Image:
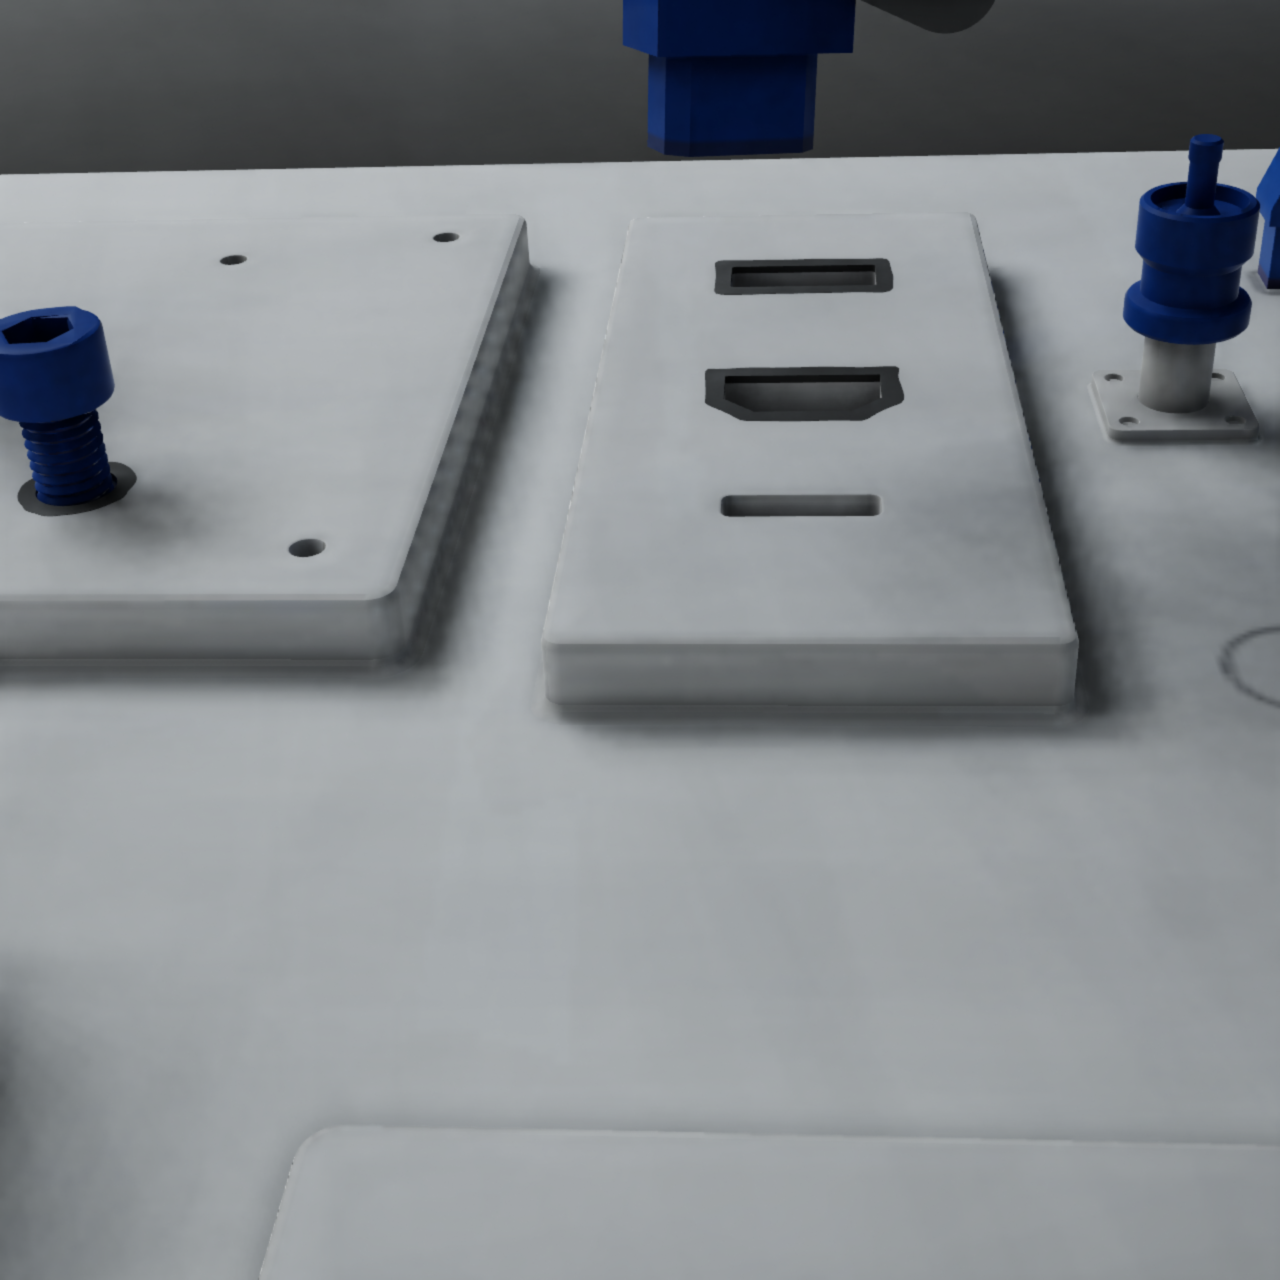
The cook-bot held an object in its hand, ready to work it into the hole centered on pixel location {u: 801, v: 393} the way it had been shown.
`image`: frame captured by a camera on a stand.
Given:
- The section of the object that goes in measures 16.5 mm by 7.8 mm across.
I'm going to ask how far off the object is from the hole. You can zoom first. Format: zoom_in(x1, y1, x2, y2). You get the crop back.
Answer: zoom_in(440, 0, 1130, 690)
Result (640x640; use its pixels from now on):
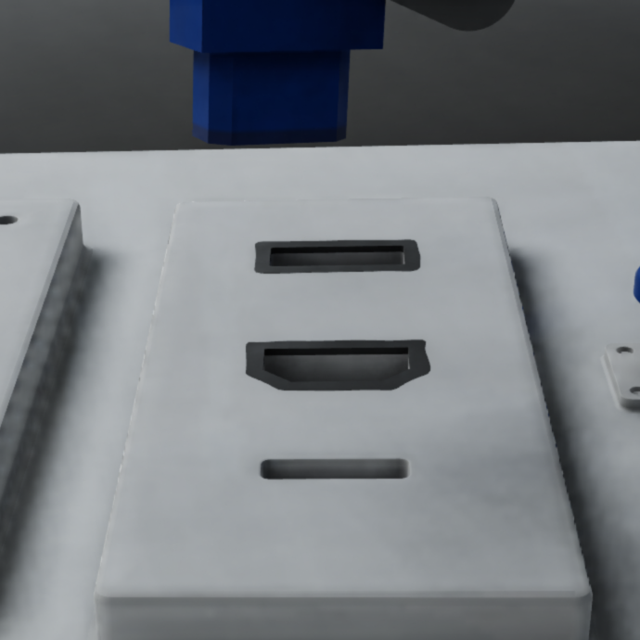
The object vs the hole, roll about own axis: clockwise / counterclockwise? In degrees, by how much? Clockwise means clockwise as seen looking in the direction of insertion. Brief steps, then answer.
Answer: Across its leading end, its midline runs from (202, 140) to (339, 135)
Matched to the hole, that would run from (199, 136) to (345, 140)
So it's rolled about 22° counterclockwise
So: 22° counterclockwise
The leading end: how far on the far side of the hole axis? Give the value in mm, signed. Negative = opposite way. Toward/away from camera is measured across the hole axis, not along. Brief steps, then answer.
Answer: Leading end at (272, 138), hole at (335, 364)
Gap along the axis ≈ 31.5 mm
Pushed straight in, it lands at (276, 391)
Its miss has a component of 25.5 px closer to the camera
Scale that way ≈ 3.45 px/mm
Offset = 25.5 / 3.45 = 7.4 mm
So: -7.4
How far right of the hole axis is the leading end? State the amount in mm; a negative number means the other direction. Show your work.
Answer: Leading end at (272, 138), hole at (335, 364)
Gap along the axis ≈ 31.5 mm
Pushed straight in, it lands at (276, 391)
Its miss has a component of 59.3 px left
Scale that way ≈ 8.06 px/mm
Offset = 59.3 / 8.06 = 7.4 mm
So: -7.4
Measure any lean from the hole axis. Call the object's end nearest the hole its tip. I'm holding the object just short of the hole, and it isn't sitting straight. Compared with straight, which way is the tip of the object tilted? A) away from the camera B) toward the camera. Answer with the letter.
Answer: B
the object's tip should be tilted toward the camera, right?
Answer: no
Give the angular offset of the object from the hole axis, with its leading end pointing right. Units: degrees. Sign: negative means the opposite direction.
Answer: -3
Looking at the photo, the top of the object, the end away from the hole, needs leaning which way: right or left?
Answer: left
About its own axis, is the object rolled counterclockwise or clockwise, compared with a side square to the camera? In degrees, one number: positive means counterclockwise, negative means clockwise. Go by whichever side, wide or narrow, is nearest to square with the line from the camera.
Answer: 21
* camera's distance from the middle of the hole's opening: 22.0 cm
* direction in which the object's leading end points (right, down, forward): [-0.01, 0.92, 0.40]
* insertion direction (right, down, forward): [0.04, 0.85, 0.53]
